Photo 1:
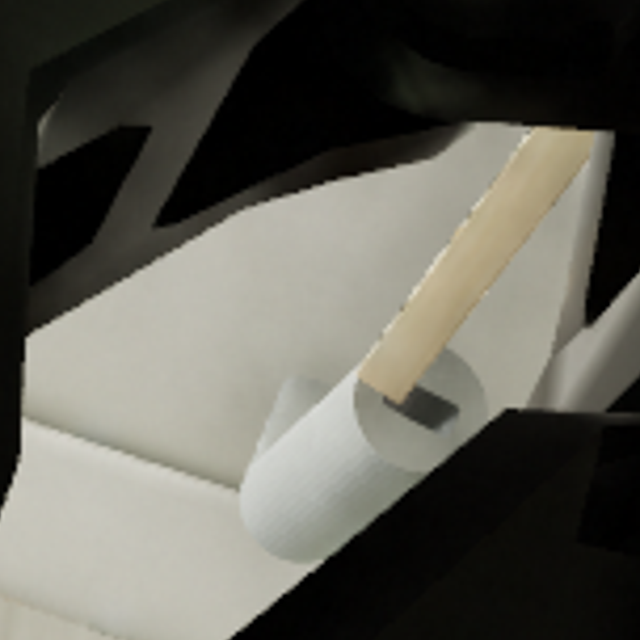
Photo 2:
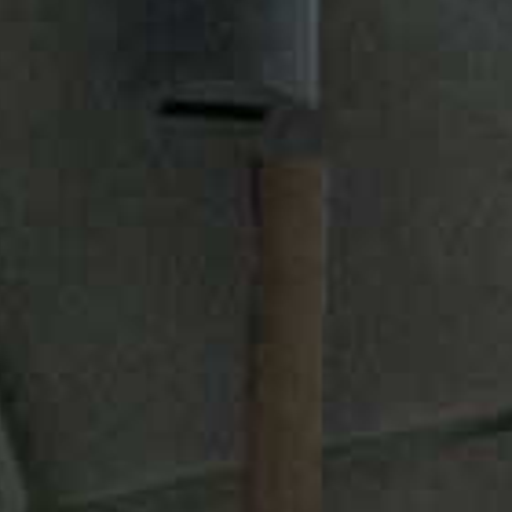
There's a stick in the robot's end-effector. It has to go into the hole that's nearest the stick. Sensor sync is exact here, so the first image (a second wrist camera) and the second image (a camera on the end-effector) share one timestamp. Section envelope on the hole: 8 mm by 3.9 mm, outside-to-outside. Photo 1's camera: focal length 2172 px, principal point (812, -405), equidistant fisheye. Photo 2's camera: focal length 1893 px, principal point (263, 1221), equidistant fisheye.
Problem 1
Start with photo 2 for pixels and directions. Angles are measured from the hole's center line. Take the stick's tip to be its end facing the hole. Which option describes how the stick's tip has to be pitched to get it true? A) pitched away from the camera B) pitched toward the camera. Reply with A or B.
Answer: A
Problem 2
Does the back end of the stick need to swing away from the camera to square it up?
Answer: No
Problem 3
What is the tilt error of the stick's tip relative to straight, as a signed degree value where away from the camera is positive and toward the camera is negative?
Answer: -12°
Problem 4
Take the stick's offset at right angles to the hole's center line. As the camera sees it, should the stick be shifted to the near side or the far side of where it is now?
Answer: the far side
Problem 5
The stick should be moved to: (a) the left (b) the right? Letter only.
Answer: a
